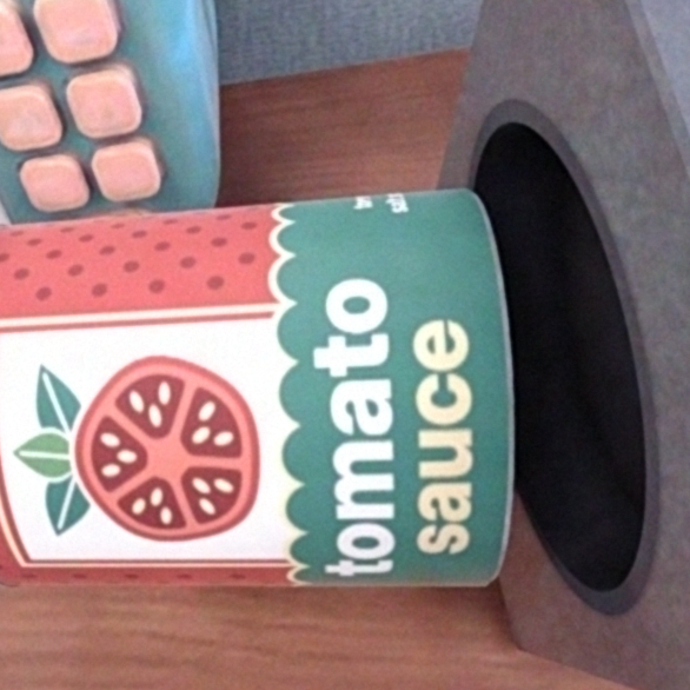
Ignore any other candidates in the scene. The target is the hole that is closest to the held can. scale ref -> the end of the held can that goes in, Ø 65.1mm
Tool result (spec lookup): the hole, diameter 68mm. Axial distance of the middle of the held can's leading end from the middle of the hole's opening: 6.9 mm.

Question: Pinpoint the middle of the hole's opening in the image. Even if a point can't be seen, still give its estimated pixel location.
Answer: (537, 357)
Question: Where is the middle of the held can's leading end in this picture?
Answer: (472, 386)
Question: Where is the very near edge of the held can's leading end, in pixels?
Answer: (514, 379)
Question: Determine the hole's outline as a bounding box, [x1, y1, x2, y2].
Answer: [470, 122, 645, 591]
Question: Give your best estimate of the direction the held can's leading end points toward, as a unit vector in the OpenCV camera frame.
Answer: [0.98, -0.04, -0.18]
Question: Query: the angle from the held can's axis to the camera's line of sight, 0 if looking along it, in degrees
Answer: 81
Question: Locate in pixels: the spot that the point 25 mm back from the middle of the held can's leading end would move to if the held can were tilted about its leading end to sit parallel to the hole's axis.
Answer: (324, 413)
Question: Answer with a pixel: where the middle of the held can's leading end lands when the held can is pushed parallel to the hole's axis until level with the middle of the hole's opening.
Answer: (514, 378)
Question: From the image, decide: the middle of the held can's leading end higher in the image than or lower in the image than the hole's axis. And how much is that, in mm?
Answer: 2.7 mm lower
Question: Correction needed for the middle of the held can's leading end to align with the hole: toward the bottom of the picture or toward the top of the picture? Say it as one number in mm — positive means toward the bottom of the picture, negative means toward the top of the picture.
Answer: -2.7
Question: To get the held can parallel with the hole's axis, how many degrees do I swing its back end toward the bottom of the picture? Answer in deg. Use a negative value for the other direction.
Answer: 8
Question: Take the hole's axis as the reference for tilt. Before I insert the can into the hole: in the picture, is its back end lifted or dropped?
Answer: Lifted
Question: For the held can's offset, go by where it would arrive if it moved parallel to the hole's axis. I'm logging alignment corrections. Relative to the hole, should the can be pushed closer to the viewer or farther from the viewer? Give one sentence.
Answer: It should be pushed closer to the viewer.
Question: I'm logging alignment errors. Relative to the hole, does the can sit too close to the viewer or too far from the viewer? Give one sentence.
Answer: It sits too far from the viewer.
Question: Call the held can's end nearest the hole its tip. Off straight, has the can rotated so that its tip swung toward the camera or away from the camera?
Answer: Toward the camera
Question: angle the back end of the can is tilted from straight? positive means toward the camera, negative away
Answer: -2°
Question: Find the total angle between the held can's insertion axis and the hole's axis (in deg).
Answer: 9
